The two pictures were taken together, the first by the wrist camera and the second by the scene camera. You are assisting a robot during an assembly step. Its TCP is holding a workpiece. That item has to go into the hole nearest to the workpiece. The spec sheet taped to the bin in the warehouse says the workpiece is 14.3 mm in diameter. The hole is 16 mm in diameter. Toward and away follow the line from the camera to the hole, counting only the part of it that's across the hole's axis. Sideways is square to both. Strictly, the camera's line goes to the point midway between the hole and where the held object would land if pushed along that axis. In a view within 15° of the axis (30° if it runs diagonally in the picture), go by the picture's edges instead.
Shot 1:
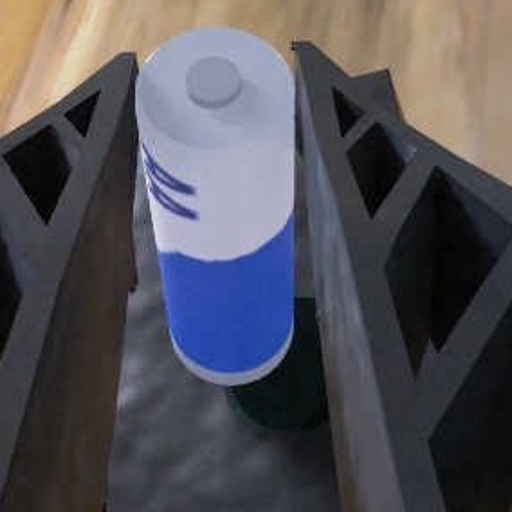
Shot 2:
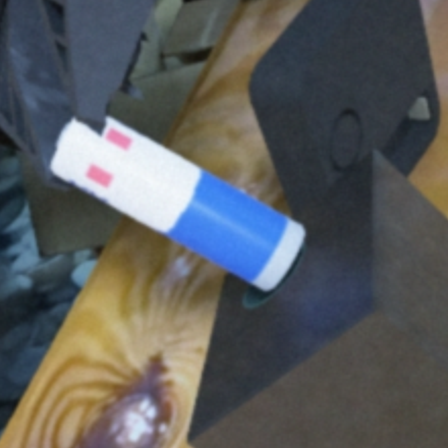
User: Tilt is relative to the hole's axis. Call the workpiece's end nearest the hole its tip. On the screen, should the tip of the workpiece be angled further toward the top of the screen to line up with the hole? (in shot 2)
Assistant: No
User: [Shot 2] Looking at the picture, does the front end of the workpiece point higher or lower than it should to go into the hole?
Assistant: higher
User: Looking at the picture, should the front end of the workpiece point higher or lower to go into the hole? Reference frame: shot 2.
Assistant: lower
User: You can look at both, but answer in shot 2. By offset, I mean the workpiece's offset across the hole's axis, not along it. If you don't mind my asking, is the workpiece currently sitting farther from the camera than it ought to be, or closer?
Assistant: closer
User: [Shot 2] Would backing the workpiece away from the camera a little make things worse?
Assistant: No
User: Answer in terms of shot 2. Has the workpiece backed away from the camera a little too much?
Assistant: No
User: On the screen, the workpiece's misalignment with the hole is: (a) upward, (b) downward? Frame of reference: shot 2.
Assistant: (a) upward
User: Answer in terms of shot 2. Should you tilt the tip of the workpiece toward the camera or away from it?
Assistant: away
